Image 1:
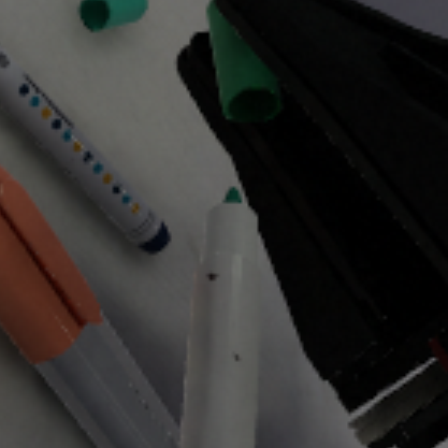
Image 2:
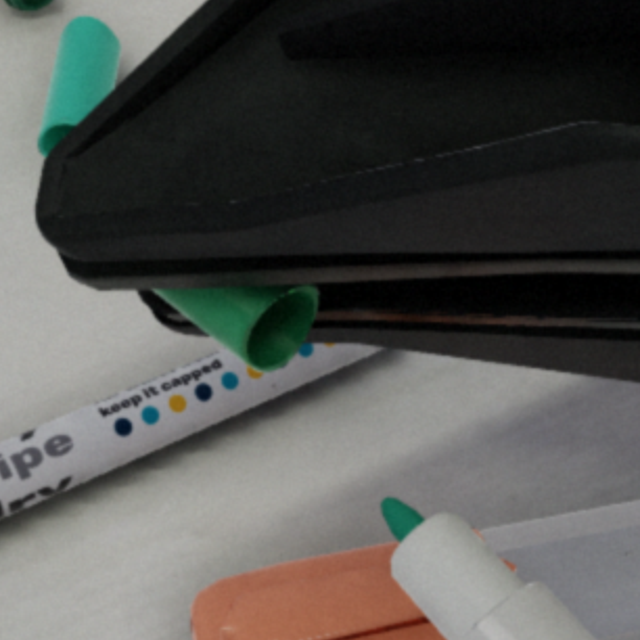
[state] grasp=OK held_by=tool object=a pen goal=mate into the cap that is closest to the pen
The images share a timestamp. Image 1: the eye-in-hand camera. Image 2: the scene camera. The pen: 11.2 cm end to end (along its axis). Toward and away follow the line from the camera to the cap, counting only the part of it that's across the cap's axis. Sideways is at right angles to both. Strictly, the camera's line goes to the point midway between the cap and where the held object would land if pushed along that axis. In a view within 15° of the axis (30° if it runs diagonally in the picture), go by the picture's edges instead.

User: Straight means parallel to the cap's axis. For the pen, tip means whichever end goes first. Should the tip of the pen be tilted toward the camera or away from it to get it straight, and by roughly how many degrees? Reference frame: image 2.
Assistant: Away from the camera, 5.0°
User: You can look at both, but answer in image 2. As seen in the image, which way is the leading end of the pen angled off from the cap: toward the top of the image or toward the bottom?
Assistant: top
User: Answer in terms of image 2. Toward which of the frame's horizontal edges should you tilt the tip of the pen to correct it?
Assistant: Toward the bottom edge
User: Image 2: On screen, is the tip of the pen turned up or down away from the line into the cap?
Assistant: up
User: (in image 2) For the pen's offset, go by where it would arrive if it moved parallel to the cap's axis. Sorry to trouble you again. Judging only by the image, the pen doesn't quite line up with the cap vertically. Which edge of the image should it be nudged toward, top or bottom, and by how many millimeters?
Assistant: Top, 7.6 mm
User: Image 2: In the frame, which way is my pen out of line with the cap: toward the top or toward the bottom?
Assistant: bottom
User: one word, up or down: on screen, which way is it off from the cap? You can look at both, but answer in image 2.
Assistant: down
